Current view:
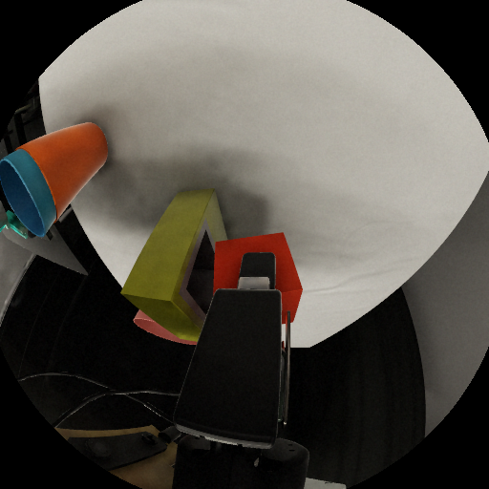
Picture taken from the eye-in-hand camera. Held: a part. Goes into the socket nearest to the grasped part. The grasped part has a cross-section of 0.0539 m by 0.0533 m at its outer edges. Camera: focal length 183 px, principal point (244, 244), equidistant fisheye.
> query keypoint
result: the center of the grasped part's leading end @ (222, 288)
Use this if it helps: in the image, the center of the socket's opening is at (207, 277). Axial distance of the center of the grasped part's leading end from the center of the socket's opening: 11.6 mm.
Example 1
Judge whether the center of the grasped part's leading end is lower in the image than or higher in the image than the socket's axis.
Lower

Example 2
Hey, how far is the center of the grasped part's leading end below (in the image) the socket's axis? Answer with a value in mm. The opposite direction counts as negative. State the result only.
8.8

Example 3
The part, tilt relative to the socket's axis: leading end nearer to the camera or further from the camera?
Nearer

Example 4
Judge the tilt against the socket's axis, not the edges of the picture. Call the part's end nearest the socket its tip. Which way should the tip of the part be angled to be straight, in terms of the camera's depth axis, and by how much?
Away from the camera, 6°

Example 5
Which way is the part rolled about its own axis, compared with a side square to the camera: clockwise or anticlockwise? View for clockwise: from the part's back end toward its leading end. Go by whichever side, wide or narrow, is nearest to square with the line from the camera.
Clockwise

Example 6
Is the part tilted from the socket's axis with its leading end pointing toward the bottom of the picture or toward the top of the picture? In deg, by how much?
Down, 8°

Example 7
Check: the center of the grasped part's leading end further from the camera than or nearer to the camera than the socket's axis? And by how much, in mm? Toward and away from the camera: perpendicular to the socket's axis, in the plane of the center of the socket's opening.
Can't tell exactly from this view: somewhere between 0.0 mm and 11.0 mm further. I'd look again from closer, or from another side.
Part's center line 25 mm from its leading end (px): (253, 284)
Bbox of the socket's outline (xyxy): [186, 229, 220, 321]
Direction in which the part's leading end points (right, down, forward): [-0.99, 0.14, 0.02]
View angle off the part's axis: 80°
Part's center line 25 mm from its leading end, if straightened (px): (253, 289)
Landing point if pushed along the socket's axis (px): (208, 288)
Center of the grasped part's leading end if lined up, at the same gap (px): (221, 277)
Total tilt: 10°
